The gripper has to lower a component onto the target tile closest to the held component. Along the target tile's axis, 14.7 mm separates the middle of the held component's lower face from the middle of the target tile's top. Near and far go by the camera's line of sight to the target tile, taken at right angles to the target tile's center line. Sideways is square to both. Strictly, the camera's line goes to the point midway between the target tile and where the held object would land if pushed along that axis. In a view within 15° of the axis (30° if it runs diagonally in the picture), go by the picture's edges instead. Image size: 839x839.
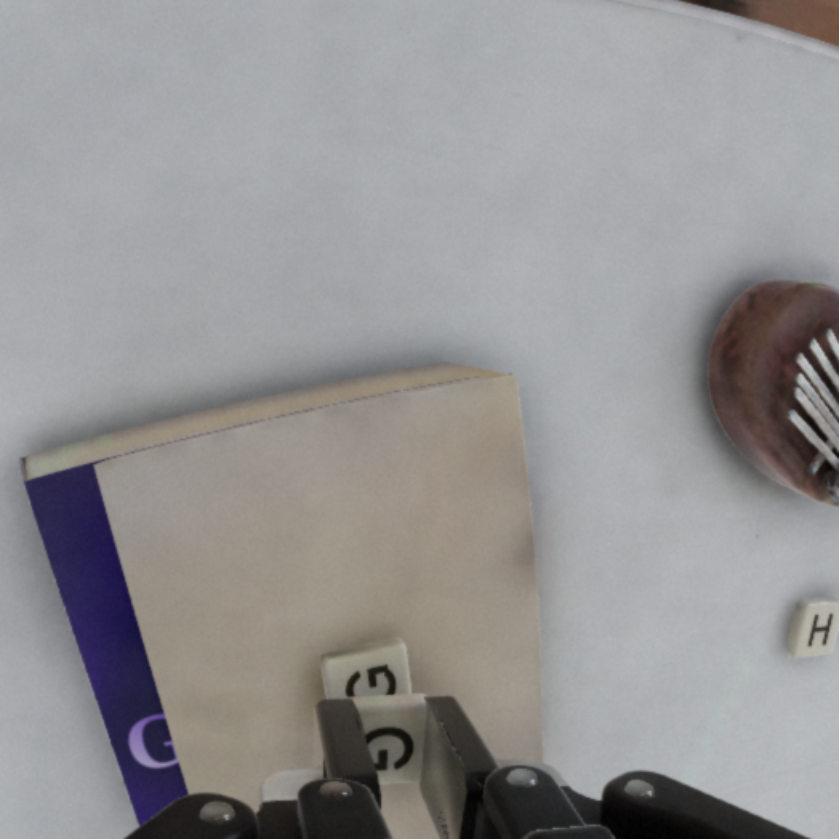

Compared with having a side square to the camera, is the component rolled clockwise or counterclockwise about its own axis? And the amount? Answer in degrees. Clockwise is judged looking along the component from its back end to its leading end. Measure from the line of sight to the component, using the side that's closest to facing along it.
16° clockwise
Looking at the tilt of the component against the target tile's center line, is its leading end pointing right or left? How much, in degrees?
5° right
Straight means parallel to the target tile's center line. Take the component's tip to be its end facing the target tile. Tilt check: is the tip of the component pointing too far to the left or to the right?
right
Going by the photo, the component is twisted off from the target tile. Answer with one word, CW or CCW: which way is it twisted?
CW
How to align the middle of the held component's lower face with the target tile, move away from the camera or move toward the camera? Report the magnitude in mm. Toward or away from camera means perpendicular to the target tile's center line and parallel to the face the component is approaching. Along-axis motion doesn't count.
2.1 mm toward
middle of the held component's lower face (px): [381, 734]
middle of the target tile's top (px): [370, 690]
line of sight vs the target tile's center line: 31°
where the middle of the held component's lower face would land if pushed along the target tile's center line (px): [365, 701]
